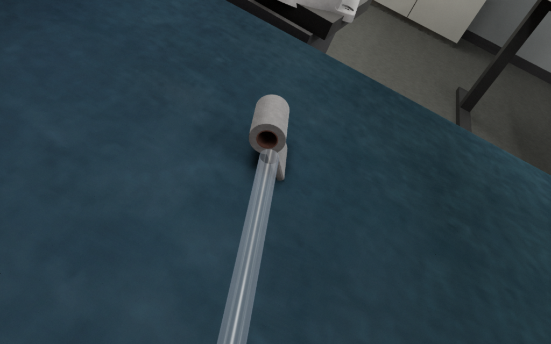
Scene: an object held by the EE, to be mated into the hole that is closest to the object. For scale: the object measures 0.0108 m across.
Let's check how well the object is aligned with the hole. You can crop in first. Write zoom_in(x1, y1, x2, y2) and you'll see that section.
zoom_in(200, 90, 320, 210)
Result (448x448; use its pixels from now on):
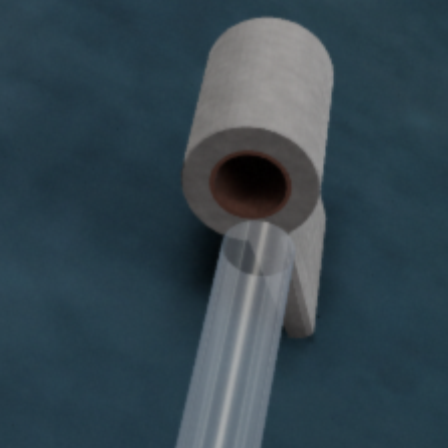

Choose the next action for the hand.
Tilt the object's back end 5 degrees nearer to the camera, pivoting on its leading end. Shift the object 2.8 mm to the left and 2.8 mm further from the camera. Then push it straight in.
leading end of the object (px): (258, 248)
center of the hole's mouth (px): (250, 185)
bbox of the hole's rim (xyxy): [214, 154, 286, 215]
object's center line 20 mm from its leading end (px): (239, 342)
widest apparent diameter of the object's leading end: 73 px
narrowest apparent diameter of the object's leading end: 54 px
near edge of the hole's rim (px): (255, 155)
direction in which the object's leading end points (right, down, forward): [0.12, -0.68, 0.72]
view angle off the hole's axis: 34 degrees
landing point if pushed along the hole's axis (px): (270, 174)
